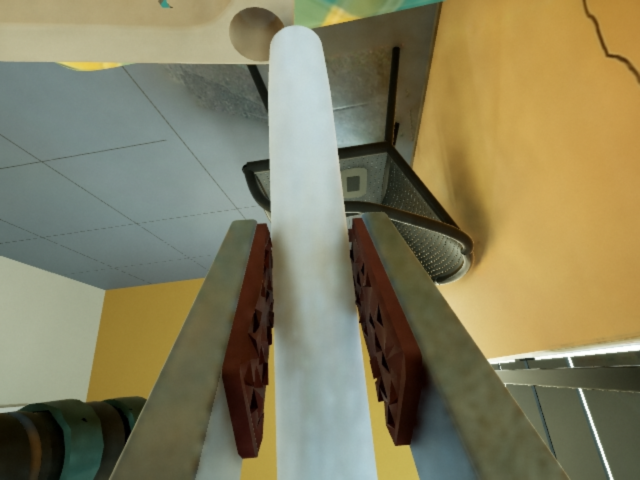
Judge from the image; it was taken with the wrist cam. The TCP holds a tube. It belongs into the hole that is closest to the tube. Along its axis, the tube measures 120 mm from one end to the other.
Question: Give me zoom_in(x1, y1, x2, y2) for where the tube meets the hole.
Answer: zoom_in(120, 0, 450, 330)
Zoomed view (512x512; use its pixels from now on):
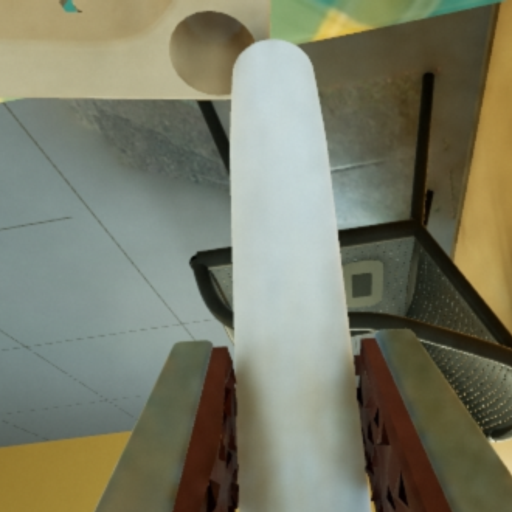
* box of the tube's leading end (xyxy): [232, 37, 313, 109]
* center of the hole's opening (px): (214, 55)
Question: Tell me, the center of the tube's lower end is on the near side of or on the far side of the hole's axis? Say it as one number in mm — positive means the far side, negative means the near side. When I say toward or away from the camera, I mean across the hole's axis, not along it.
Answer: 1
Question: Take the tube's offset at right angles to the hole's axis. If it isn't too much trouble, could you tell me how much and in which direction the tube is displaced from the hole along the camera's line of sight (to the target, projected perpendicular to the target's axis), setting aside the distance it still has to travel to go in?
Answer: 1 mm away from the camera
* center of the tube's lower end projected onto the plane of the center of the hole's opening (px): (272, 62)
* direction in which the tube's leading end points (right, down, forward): [-0.08, -0.93, 0.35]
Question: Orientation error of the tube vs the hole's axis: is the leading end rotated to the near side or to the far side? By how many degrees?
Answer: near side, 2°
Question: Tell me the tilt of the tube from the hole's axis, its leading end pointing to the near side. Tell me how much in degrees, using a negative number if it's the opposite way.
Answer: 2
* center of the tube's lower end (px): (273, 76)
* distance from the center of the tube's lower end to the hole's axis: 11 mm
